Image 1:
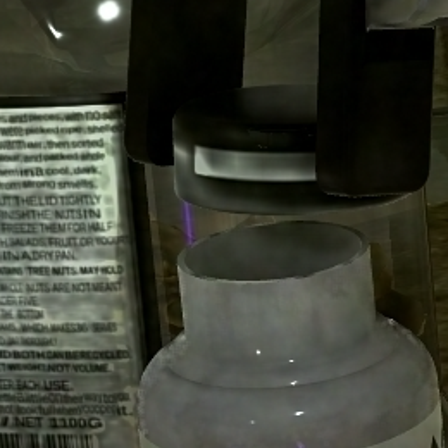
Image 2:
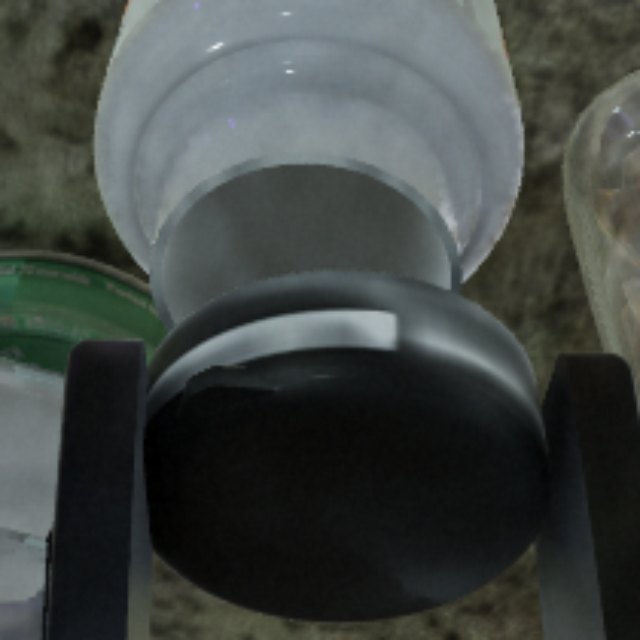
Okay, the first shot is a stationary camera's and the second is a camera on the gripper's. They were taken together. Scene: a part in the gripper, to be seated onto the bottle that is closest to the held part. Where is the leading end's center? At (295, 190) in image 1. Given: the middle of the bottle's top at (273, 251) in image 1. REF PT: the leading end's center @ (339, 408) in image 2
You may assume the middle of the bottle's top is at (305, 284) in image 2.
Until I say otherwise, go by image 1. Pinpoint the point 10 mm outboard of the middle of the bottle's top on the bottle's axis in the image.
(267, 193)
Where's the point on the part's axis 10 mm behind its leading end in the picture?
(294, 131)
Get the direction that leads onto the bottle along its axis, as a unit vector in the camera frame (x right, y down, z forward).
[0.10, 0.95, 0.28]
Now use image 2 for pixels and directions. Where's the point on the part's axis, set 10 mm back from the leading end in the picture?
(340, 484)
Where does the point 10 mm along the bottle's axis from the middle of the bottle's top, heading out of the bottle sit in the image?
(304, 347)
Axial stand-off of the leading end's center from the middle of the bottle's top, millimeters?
6.9 mm
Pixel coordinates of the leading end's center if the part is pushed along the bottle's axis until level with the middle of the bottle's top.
(338, 365)
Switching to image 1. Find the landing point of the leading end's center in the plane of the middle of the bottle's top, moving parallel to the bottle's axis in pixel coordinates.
(299, 229)
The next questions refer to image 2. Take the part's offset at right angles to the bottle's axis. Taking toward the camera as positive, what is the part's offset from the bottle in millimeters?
-10.8 mm
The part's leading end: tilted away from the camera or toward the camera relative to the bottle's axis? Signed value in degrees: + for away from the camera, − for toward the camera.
-6.3
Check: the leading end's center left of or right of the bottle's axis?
Right
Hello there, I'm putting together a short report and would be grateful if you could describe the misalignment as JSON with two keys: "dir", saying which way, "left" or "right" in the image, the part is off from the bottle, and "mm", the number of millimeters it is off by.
{"dir": "right", "mm": 3.5}
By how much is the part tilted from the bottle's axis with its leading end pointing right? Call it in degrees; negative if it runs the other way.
-0.2
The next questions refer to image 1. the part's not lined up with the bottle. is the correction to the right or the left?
to the left
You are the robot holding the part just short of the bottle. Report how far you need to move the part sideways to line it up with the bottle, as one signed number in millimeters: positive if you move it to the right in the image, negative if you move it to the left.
-4.7 mm
